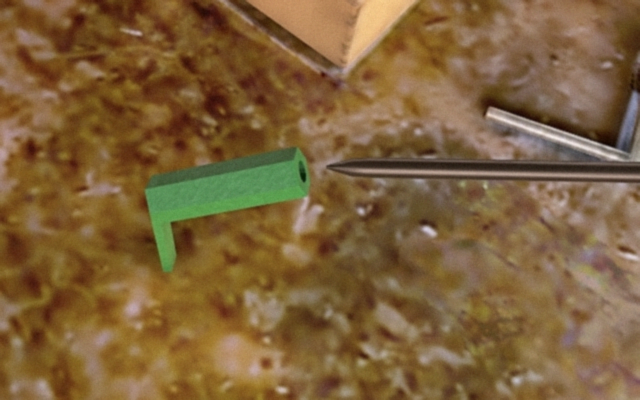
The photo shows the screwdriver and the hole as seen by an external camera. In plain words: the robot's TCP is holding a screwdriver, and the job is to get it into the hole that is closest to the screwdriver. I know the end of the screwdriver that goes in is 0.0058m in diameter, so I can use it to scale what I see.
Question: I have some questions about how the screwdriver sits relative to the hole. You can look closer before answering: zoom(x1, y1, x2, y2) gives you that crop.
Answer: zoom(280, 80, 420, 220)
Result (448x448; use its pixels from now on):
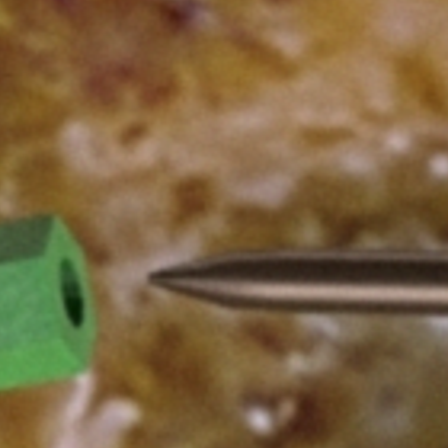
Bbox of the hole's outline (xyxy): [59, 257, 83, 328]
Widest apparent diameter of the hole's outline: 72 px
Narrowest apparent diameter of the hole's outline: 20 px
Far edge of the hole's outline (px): (81, 291)
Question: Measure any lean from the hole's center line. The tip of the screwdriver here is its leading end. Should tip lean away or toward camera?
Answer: away
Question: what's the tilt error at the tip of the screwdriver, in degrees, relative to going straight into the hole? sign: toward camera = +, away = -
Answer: +8°
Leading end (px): (148, 278)
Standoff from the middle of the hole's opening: 7.1 mm
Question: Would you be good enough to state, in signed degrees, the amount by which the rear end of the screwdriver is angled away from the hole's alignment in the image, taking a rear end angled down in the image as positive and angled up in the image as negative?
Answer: +12°
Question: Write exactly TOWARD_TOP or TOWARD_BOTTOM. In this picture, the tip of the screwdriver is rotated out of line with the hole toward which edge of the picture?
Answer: TOWARD_TOP
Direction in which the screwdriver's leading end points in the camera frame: [-0.99, -0.02, 0.12]
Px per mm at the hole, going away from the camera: 3.1
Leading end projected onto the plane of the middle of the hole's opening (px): (71, 293)
